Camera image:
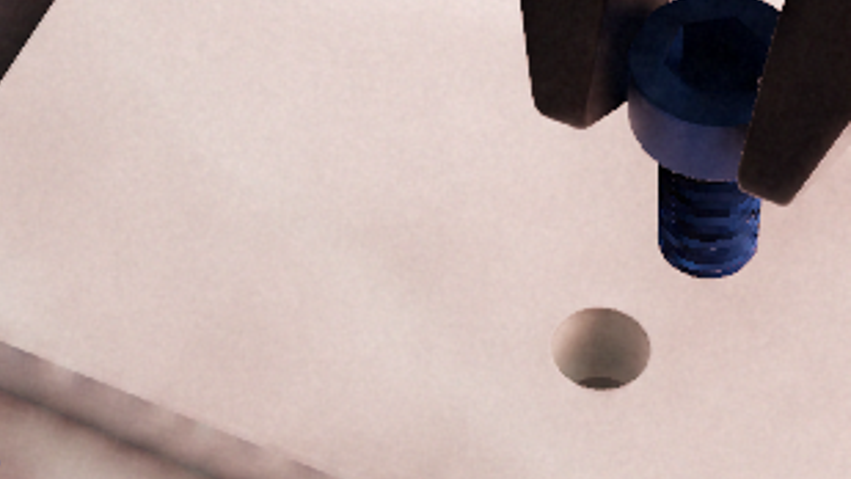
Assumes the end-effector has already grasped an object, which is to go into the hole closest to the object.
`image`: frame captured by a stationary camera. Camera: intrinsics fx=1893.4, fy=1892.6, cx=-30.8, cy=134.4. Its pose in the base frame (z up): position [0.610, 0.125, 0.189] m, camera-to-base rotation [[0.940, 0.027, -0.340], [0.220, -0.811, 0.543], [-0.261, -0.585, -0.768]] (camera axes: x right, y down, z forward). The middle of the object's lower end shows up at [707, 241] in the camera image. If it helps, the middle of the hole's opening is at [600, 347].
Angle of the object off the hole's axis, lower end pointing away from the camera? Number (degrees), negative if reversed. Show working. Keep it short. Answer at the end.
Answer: Lower end at [707, 241]
20 mm back along its center line: [716, 114]
If it were straight, that would be at [716, 103]
The difference has a component of 10.5 px closer to the camera
At about 10.21 px/mm, that's 10.5 / 10.21 = 1.0 mm
Its top leans asin(1.0 / 20) = 3° that way, so its lower end points farther from the camera
Answer: +3
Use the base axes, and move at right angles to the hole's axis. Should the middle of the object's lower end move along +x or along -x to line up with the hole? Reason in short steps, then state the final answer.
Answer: Move right ≈ -9.0 mm, along [1.00, 0.00, 0.00]
Move farther from the camera ≈ 0.6 mm, along [0.00, 1.00, 0.00]
x: -9.0 × 1.0 + 0.6 × 0.0 = -9.0 mm
Answer: -x
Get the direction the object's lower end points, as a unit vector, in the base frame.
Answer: [0.00, 0.05, -1.00]
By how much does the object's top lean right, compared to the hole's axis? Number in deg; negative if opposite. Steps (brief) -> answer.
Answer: Lower end at [707, 241]
20 mm back along its center line: [716, 114]
If it were straight, that would be at [716, 103]
The difference has a component of 0.8 px left
At about 13.66 px/mm, that's 0.8 / 13.66 = 0.1 mm
Its top leans asin(0.1 / 20) = 0° that way
Answer: 0
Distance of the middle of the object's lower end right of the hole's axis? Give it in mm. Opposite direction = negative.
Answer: +9.0
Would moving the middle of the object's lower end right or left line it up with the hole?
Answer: left
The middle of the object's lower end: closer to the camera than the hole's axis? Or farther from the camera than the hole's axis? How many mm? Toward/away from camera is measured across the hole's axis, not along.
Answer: 0.6 mm closer
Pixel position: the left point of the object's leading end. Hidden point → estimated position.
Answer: [656, 239]
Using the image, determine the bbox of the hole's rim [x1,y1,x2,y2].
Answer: [551, 307, 648, 388]
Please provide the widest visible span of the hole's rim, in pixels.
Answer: 97
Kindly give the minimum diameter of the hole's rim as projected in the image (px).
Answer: 80
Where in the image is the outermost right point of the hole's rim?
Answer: [649, 350]
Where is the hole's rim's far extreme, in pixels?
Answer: [601, 307]
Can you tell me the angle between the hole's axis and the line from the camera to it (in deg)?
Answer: 30
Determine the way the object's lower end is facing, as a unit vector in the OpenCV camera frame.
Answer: [0.27, 0.54, 0.79]
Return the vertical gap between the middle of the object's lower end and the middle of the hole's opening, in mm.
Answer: 20.7
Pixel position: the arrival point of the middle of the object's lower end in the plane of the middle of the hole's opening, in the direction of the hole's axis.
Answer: [699, 358]
